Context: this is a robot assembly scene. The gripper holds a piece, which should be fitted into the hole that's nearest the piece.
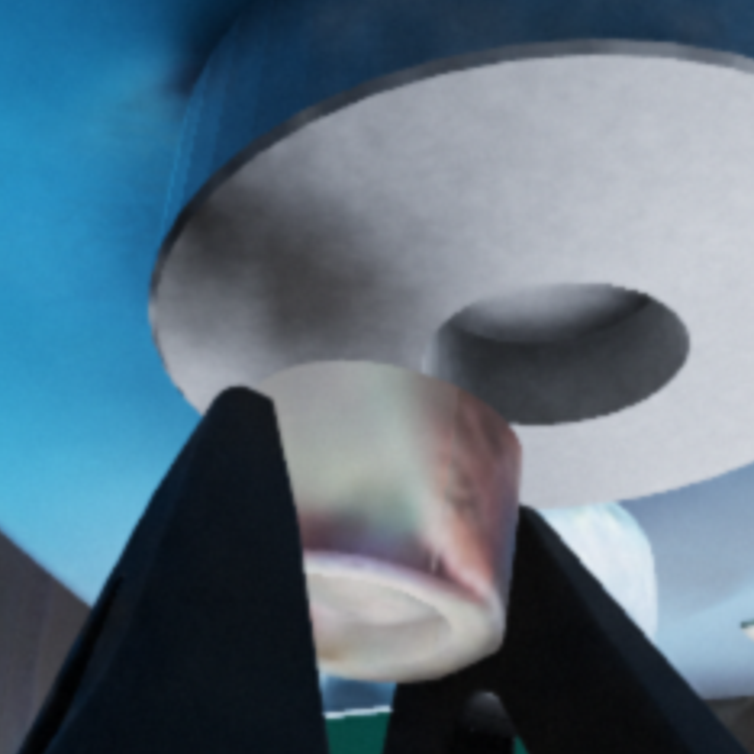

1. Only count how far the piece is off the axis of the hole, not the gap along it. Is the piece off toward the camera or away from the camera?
toward the camera

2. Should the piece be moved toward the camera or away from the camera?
away from the camera

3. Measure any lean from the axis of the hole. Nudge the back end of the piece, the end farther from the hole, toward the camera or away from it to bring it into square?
Away from it

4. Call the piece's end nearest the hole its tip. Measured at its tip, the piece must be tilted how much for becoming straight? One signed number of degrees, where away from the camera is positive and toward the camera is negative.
-6°

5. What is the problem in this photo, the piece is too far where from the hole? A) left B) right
A

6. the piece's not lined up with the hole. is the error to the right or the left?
to the left

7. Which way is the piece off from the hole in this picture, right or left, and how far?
Left, 14.2 mm

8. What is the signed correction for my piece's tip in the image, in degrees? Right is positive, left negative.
-8°
